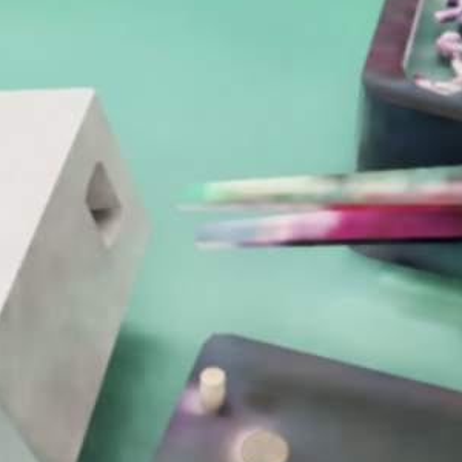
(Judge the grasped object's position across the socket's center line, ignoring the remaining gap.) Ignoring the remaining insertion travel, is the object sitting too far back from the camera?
No.
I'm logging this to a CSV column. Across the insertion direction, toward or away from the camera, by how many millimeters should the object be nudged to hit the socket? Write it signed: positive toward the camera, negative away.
-4.9
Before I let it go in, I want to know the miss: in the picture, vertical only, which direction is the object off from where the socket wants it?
Down
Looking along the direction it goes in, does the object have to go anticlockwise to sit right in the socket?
No
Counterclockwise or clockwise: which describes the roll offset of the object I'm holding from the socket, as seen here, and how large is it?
Counterclockwise, 5°.
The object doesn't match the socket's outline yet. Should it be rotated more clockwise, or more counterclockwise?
It should be rotated more clockwise.
